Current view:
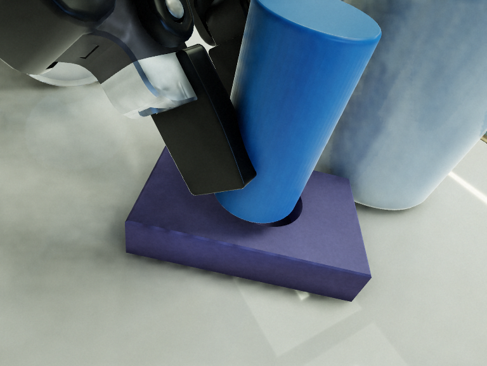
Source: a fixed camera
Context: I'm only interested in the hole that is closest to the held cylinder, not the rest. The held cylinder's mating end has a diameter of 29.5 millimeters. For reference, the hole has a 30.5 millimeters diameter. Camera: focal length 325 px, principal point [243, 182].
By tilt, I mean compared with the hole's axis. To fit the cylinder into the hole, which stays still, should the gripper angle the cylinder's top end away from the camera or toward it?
Angle the top end 4 degrees away from the camera.

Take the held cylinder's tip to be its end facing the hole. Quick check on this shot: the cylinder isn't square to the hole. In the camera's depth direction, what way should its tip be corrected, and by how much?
Toward the camera, 4°

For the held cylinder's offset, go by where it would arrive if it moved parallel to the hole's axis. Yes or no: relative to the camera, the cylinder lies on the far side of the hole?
No

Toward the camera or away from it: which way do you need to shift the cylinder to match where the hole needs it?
Away

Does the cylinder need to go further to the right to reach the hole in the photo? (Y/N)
Y
